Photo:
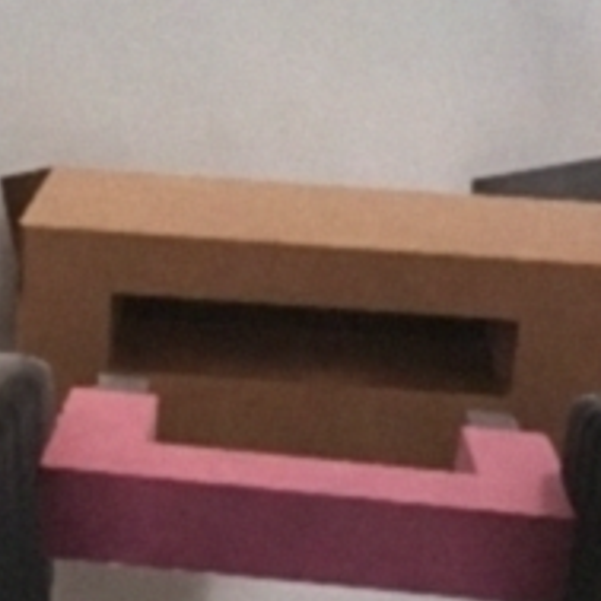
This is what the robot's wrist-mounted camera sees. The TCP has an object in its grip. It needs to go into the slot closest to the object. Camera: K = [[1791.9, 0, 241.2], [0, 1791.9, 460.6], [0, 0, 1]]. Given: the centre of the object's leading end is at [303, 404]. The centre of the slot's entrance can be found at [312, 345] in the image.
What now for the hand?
Move the object 1.7 mm to the right and 1.5 mm toward the viewer. Then push it straight in.
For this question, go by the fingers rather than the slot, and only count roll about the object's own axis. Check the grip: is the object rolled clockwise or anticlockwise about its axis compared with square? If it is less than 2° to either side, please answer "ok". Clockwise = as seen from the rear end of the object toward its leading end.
Clockwise
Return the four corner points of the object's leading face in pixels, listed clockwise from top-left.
[112, 371], [496, 409], [492, 438], [110, 400]
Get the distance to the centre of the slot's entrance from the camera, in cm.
19.7 cm
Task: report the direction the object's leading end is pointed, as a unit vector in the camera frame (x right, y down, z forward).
[0.02, -0.30, 0.95]
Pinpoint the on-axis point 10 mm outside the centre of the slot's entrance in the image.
[315, 370]
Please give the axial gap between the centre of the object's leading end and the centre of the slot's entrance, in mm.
16.6 mm
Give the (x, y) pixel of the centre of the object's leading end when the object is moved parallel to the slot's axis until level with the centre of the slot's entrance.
[298, 360]
